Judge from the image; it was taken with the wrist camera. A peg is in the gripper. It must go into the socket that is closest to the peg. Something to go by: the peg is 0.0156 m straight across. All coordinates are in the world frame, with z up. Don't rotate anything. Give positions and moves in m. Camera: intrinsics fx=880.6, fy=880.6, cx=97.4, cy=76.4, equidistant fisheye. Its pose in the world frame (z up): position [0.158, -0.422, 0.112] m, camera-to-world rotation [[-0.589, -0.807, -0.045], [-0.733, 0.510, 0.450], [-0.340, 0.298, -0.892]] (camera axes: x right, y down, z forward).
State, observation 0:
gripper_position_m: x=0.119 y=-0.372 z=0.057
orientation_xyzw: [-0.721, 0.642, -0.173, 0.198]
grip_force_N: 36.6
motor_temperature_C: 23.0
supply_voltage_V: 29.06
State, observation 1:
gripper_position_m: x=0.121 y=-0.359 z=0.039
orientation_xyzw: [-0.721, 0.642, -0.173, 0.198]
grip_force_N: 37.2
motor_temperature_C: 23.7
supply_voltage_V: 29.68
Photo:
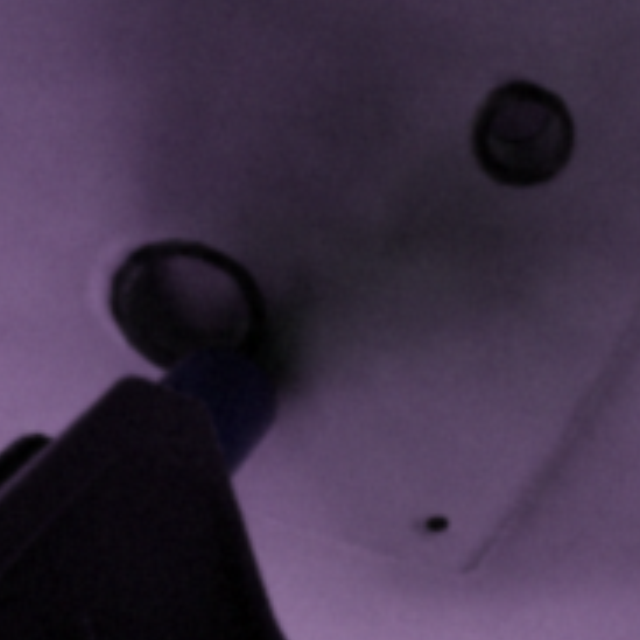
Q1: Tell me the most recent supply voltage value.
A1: 29.68 V

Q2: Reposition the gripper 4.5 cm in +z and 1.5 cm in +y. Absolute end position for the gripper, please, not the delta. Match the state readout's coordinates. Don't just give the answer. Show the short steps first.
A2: Now at x=0.121 y=-0.359 z=0.039
Move by x=0.000 y=0.015 z=0.045
x: 0.121 + 0.000 = 0.121
y: -0.359 + 0.015 = -0.344
z: 0.039 + 0.045 = 0.084
Answer: x=0.121 y=-0.344 z=0.084

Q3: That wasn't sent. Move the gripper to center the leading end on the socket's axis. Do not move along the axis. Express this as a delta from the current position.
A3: x=0.013 y=-0.002 z=0.000
